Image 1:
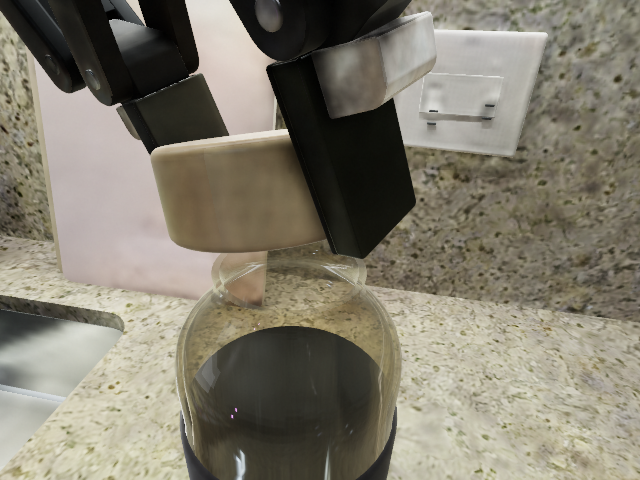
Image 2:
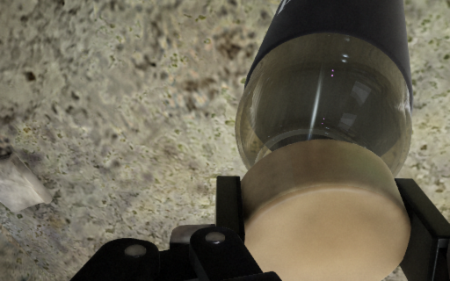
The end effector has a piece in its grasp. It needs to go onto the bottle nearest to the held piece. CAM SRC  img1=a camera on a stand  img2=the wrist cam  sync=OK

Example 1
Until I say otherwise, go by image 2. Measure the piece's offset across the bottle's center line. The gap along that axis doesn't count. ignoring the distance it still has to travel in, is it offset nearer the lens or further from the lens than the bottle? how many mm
nearer the lens, 3.3 mm
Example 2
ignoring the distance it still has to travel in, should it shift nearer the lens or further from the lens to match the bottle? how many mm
further from the lens, 3.3 mm
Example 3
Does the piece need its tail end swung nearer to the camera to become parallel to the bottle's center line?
Yes
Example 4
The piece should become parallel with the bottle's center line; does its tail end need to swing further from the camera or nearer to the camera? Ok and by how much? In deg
3° nearer
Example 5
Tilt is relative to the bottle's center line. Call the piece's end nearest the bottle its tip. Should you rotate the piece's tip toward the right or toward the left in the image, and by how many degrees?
Toward the right, 14°
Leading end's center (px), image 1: x=276, y=221
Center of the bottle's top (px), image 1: x=290, y=265
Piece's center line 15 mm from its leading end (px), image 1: x=266, y=160
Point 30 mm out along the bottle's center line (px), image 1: x=290, y=156
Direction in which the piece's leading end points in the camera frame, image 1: [0.11, 0.95, 0.30]
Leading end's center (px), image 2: x=313, y=198
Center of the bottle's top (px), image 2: x=312, y=179
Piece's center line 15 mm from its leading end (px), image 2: x=320, y=233
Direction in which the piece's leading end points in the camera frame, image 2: [0.00, -0.61, 0.79]
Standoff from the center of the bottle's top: 13.8 mm
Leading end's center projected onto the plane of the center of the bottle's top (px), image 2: x=317, y=172
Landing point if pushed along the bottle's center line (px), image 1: x=277, y=268
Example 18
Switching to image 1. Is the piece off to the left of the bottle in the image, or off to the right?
It's off to the left.
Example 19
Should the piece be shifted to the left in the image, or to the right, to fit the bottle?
It should be shifted to the right.
